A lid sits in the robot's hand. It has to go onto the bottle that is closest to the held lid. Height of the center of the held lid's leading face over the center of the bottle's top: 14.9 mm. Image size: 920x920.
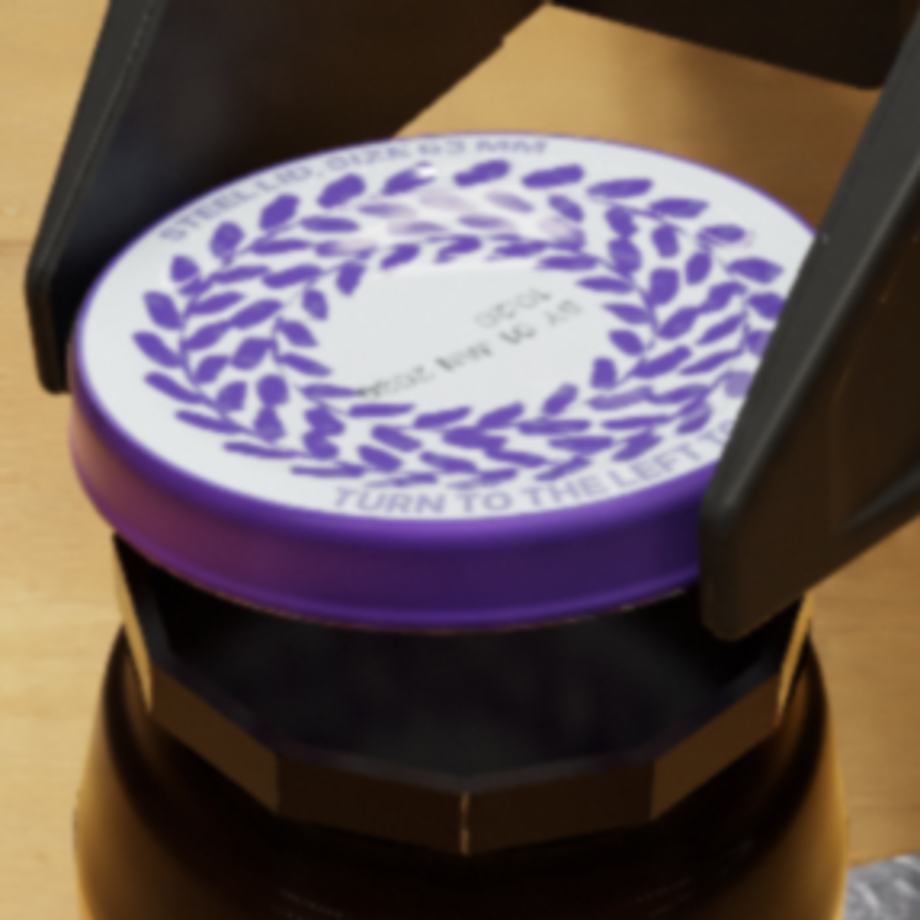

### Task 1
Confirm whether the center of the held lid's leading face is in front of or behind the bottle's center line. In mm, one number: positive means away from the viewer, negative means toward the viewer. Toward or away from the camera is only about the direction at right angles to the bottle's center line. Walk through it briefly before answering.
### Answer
Bottom at (469, 408), bottle at (466, 541)
Gap along the axis ≈ 14.9 mm
Pushed straight on, it lands at (465, 541)
Its miss has a component of 0.5 px away from the viewer
Scale that way ≈ 7.79 px/mm
Offset = 0.5 / 7.79 = 0.1 mm
Answer: 0.1
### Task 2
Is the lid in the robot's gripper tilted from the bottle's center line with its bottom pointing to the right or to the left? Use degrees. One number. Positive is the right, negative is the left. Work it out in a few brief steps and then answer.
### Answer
Bottom at (469, 408)
10 mm back along its center line: (463, 304)
If it were straight, that would be at (471, 315)
The difference has a component of 8.8 px to the left
At about 12.21 px/mm, that's 8.8 / 12.21 = 0.7 mm
Its top leans asin(0.7 / 10) = 4° that way, so its bottom points to the right
Answer: 4
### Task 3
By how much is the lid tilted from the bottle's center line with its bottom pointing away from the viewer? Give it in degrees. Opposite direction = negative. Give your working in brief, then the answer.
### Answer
Bottom at (469, 408)
10 mm back along its center line: (463, 304)
If it were straight, that would be at (471, 315)
The difference has a component of 11.5 px away from the viewer
At about 7.65 px/mm, that's 11.5 / 7.65 = 1.5 mm
Its top leans asin(1.5 / 10) = 9° that way, so its bottom points toward the viewer
Answer: -9
